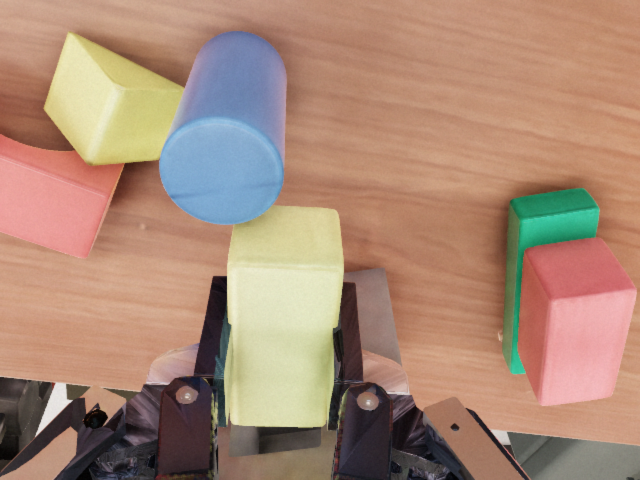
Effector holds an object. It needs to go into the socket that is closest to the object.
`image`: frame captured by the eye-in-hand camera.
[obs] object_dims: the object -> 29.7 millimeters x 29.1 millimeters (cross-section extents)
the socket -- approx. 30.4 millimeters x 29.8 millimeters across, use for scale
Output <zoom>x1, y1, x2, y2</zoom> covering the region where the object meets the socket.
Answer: <zoom>80, 160, 400, 480</zoom>
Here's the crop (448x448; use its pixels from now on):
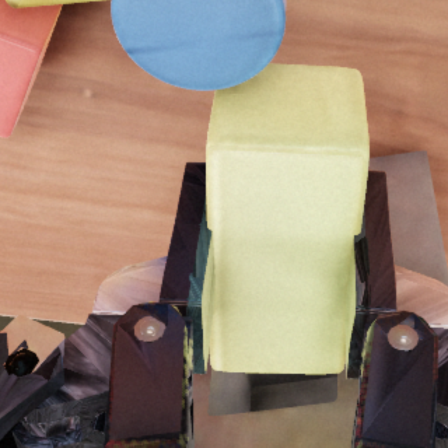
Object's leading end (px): [279, 323]
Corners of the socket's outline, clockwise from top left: [218, 307], [334, 292], [338, 401], [206, 417]
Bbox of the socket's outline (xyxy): [206, 292, 338, 417]
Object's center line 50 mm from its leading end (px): [288, 147]
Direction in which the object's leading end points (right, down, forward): [-0.07, 0.83, 0.55]
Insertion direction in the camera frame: [0.16, 0.77, 0.62]
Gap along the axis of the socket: 9.7 mm
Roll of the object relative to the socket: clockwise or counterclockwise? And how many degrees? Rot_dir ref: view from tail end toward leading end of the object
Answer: 0 degrees
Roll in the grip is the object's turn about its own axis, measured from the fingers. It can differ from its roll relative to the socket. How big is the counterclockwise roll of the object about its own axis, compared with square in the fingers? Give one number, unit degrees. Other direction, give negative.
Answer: 1
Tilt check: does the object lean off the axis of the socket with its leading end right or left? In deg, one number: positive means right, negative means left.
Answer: -14
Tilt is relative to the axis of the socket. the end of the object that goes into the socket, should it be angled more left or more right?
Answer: right
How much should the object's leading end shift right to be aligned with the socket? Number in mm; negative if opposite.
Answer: -3.3
